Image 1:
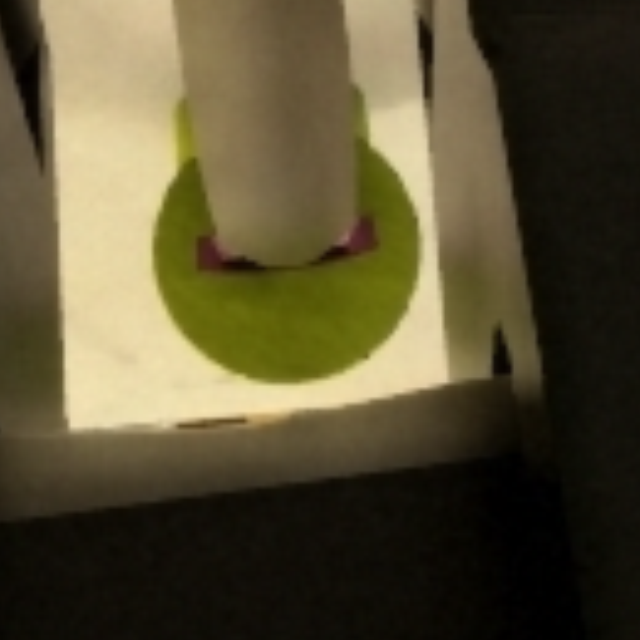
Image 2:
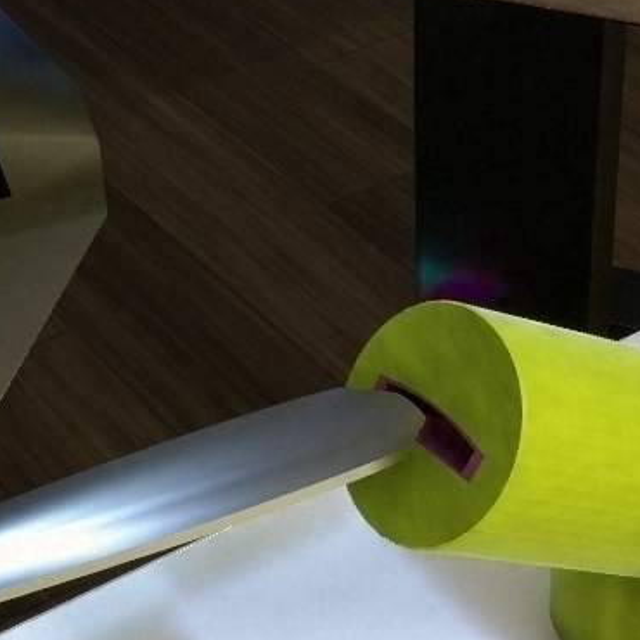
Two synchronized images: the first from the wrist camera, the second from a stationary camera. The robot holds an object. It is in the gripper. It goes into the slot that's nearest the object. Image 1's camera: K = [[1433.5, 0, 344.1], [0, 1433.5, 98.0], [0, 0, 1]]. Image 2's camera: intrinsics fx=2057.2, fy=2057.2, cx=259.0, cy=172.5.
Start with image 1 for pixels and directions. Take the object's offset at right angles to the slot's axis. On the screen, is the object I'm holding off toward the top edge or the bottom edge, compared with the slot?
bottom
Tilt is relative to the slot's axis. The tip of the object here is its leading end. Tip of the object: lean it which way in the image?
Left
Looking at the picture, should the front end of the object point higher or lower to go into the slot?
higher
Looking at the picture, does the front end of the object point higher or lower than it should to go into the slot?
lower
